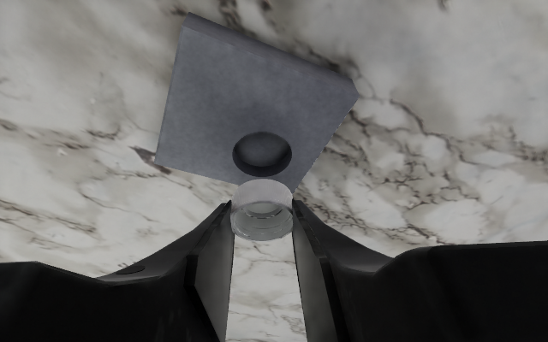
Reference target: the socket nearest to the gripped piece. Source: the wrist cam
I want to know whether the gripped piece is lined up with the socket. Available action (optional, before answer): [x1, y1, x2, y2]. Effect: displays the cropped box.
[200, 70, 350, 220]
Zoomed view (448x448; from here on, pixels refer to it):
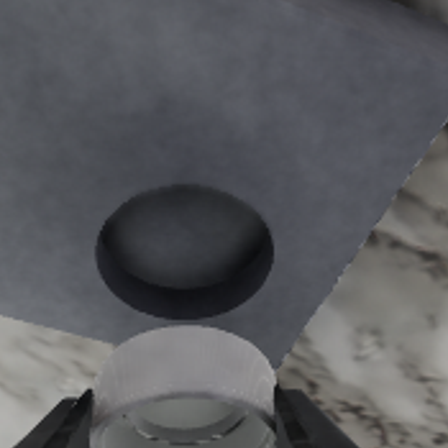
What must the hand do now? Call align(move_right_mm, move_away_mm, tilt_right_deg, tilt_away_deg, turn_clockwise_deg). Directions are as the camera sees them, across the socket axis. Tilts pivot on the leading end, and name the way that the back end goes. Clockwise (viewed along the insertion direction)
align(0.3, -6.8, -1, 0, 0)
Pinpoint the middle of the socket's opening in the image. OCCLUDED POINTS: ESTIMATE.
(185, 257)
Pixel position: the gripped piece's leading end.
(185, 385)
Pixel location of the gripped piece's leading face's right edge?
(275, 383)
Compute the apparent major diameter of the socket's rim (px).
178 px
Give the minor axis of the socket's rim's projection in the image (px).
135 px
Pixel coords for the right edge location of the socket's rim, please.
(273, 256)
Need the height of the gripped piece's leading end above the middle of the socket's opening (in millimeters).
24.5 mm
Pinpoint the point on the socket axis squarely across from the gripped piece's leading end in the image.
(186, 357)
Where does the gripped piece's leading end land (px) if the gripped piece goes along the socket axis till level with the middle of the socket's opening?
(183, 285)
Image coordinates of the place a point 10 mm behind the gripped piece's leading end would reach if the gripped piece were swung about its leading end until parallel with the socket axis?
(185, 433)
